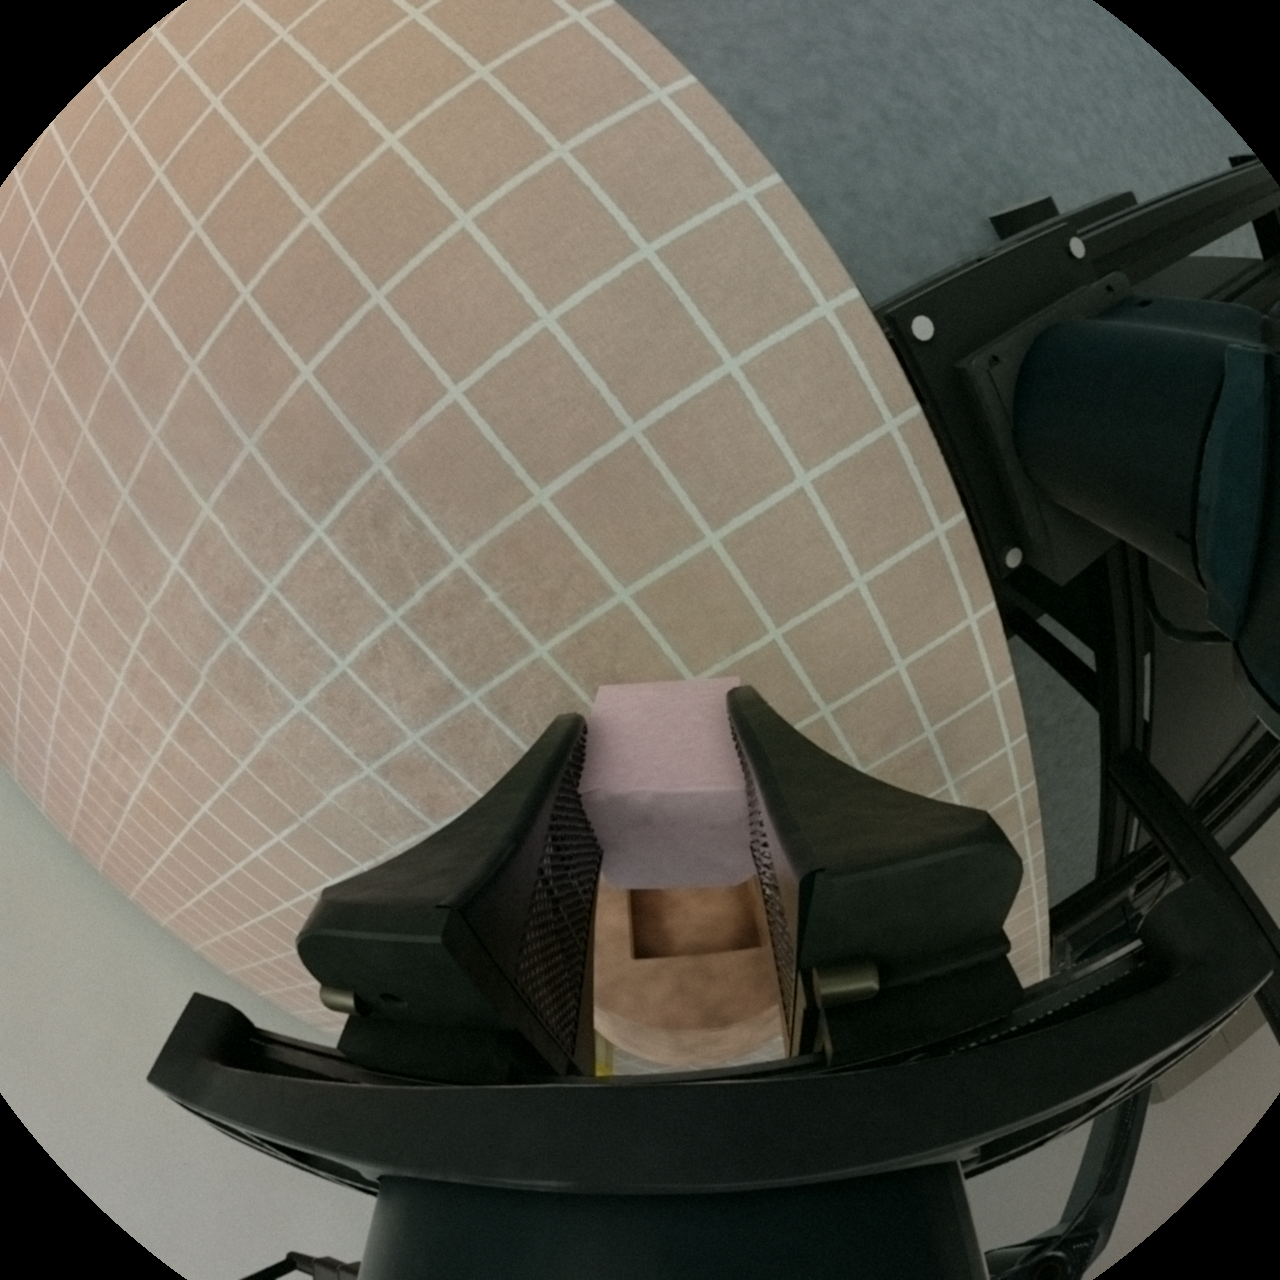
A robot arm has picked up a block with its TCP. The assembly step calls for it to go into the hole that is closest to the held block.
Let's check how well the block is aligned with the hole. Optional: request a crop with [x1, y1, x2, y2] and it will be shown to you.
[570, 670, 900, 1000]
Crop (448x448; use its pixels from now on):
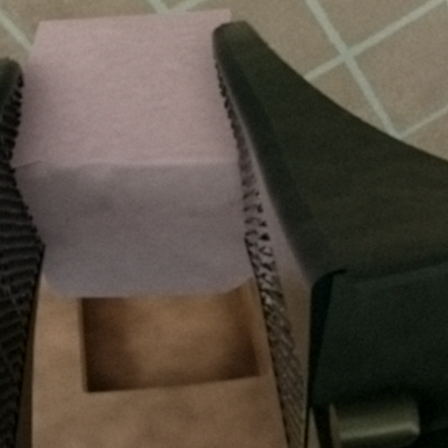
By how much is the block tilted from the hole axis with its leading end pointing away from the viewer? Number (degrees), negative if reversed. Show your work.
If it were straight, the block would be seen about 41° from end-on
It's seen about 42° from end-on
Its back end leans 42 - 41 = 1° away from the viewer, so its leading end points toward the viewer
So: -1
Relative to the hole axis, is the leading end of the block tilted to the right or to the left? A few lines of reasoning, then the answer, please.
Leading end at (157, 217)
30 mm back along its center line: (128, 89)
If it were straight, that would be at (148, 89)
The difference has a component of 19.8 px to the left
At about 6.55 px/mm, that's 19.8 / 6.55 = 3.0 mm
Its back end leans asin(3.0 / 30) = 6° that way, so its leading end points to the right
So: Right
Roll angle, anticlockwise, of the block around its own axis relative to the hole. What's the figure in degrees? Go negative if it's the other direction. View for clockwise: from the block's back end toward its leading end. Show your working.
Across its leading end, its midline runs from (62, 220) to (256, 211)
Matched to the hole, that would run from (60, 232) to (255, 200)
So it's rolled about 9° clockwise
So: -9
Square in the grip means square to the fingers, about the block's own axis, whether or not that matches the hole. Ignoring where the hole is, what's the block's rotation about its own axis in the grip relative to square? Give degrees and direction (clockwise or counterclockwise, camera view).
8° clockwise
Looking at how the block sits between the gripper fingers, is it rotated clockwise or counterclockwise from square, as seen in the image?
Clockwise
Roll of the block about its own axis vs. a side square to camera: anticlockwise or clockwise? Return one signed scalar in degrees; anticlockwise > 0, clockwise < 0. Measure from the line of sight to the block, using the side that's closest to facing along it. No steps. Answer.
-14
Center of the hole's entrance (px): (164, 308)
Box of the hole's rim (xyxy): [74, 230, 270, 394]
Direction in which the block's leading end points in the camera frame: [0.20, 0.87, 0.45]
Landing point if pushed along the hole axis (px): (163, 308)
